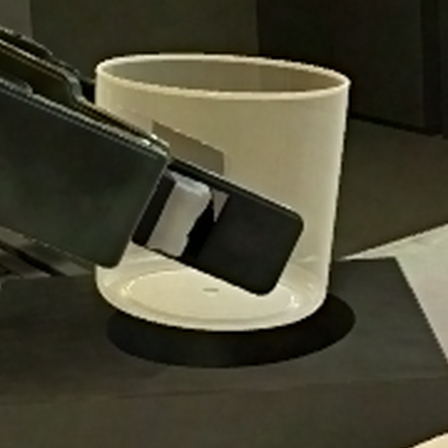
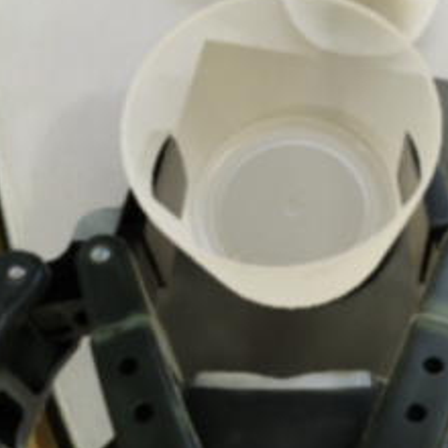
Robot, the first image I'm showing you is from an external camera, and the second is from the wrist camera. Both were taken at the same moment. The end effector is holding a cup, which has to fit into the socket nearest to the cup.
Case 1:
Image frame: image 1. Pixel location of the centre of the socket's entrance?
(229, 320)
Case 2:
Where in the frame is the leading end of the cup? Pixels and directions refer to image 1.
(210, 297)
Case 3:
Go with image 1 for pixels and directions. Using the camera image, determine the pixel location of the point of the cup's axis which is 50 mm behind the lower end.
(220, 109)
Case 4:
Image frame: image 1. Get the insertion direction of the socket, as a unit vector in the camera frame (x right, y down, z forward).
[0.06, 0.98, 0.16]
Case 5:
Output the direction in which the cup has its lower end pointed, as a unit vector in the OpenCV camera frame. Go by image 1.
[-0.05, 0.99, 0.13]
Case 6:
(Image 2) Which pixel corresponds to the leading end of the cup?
(292, 209)
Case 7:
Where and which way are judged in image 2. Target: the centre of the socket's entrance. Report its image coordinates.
(304, 200)
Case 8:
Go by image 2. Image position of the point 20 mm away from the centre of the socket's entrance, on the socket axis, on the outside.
(302, 183)
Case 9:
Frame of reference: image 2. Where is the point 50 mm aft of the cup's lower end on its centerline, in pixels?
(281, 132)
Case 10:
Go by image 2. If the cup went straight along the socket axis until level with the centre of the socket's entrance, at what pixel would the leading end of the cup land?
(293, 213)
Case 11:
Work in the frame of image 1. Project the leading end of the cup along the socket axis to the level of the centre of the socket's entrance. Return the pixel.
(211, 318)
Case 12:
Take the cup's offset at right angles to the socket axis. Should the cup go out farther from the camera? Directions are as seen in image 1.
No
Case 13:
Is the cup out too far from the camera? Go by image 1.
Yes
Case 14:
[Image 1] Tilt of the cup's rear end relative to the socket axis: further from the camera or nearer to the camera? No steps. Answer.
further
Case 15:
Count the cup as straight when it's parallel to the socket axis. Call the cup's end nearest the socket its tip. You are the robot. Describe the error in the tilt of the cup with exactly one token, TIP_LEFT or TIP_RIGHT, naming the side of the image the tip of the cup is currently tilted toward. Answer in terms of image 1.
TIP_LEFT
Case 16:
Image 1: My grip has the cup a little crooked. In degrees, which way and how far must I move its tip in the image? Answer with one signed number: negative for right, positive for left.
-6°
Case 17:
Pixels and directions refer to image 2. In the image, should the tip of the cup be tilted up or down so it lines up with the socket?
up
